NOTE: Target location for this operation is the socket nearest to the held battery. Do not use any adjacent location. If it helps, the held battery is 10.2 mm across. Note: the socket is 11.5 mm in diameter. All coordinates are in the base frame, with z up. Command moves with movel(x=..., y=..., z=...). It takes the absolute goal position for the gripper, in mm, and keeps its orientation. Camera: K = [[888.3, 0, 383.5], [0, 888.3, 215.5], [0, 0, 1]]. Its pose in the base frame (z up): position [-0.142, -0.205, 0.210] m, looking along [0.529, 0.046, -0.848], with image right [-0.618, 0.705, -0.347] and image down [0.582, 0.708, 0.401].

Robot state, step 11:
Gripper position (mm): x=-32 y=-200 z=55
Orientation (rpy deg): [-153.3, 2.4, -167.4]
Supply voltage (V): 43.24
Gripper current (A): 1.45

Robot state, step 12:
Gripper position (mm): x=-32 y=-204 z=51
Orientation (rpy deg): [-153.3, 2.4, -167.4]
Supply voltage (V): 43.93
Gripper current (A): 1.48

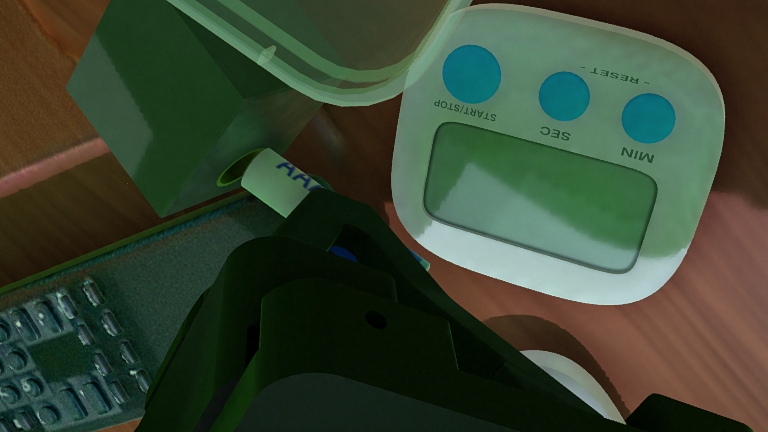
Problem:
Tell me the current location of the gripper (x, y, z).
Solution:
x=-32 y=-204 z=51

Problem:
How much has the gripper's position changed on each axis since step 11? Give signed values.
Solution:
x=0 y=-4 z=-4
